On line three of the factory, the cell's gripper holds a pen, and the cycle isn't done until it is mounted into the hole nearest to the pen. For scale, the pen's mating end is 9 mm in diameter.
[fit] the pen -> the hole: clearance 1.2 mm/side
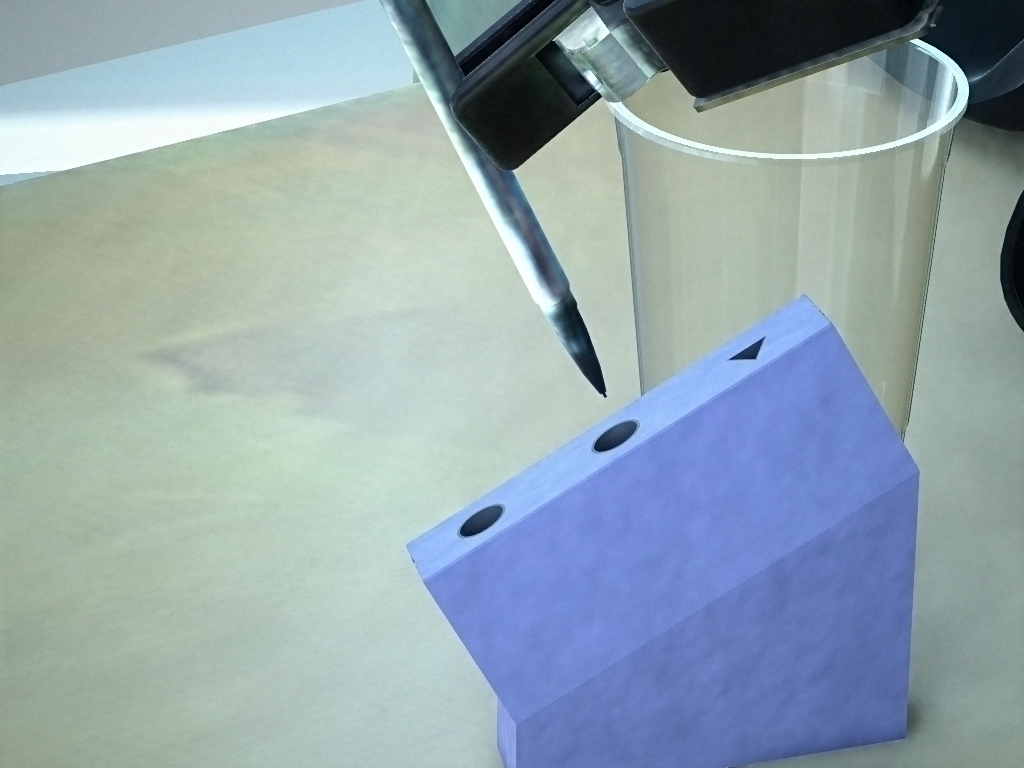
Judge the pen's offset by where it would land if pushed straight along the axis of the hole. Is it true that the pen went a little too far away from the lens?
No

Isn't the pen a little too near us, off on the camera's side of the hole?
Yes

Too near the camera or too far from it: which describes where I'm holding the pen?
Too near the camera.

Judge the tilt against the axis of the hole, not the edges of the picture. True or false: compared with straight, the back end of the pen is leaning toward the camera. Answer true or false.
true

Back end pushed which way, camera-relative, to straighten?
Away from the camera.

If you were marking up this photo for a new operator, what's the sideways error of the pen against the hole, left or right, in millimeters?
Right, 2.8 mm

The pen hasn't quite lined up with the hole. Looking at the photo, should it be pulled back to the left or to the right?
It should be pulled back to the left.

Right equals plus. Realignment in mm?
-2.8 mm

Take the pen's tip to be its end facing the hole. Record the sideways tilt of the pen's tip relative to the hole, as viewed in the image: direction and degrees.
Left, 4°

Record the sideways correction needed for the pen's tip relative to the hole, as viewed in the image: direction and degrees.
Right, 4°
